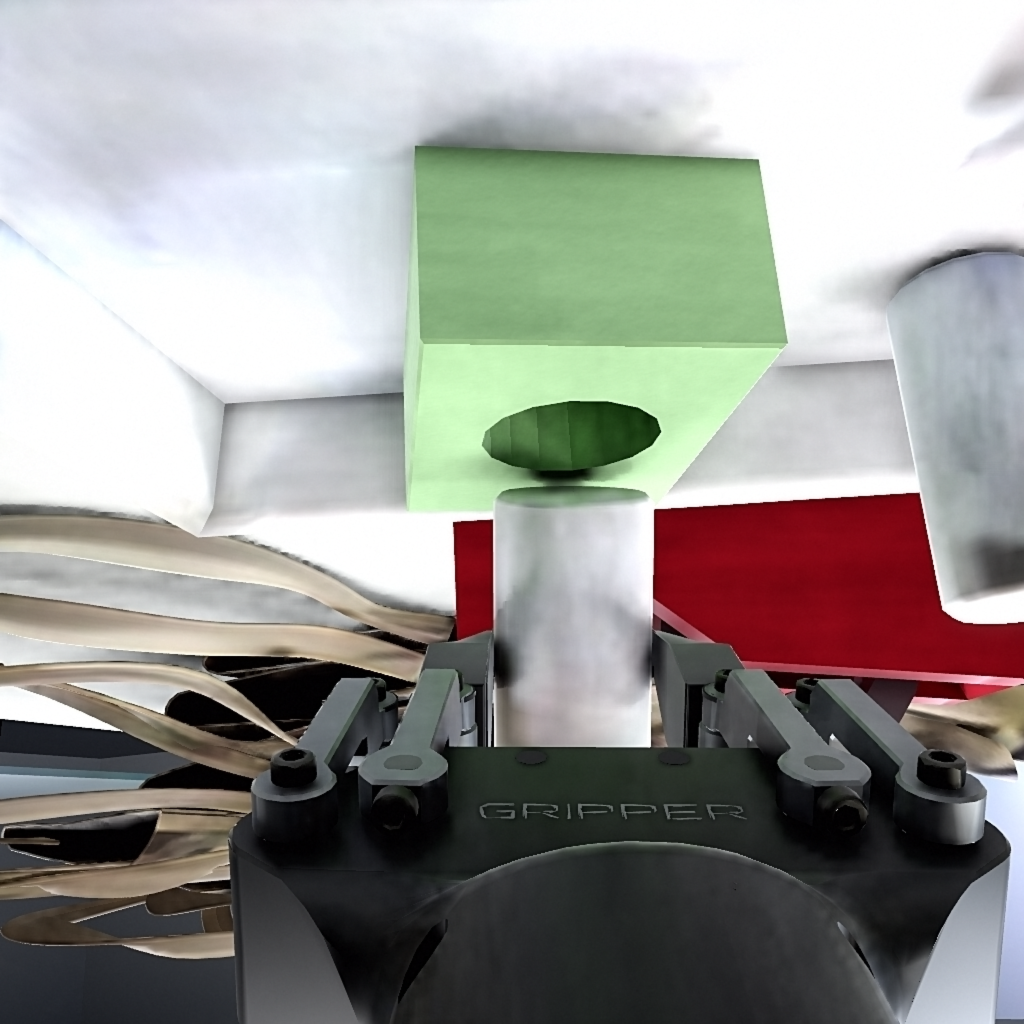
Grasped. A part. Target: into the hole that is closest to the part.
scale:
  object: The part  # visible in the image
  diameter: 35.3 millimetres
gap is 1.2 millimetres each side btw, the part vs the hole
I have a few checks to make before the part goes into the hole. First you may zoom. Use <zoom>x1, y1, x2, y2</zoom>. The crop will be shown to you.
<zoom>350, 220, 930, 800</zoom>
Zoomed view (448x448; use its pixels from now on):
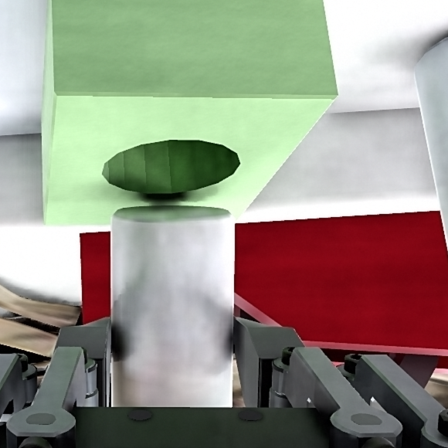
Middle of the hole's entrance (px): (170, 168)
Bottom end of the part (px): (172, 209)
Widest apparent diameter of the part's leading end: 120 px
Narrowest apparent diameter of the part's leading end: 11 px
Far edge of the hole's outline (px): (172, 193)
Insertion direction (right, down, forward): [-0.05, -0.95, 0.32]
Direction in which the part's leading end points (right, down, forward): [0.00, -0.99, -0.11]
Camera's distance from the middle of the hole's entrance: 21.2 cm
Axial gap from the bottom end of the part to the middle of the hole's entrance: 7 mm
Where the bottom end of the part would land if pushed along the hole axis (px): (170, 186)
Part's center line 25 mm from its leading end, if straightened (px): (179, 293)
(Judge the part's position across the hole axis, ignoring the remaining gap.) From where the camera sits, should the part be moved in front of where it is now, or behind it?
in front
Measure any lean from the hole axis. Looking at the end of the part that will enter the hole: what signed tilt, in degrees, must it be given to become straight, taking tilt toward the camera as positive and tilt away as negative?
-24°
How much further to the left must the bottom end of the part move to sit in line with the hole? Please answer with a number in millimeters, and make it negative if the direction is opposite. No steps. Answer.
0
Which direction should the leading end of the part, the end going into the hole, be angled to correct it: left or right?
left
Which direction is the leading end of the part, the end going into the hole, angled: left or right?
right
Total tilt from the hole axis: 25°
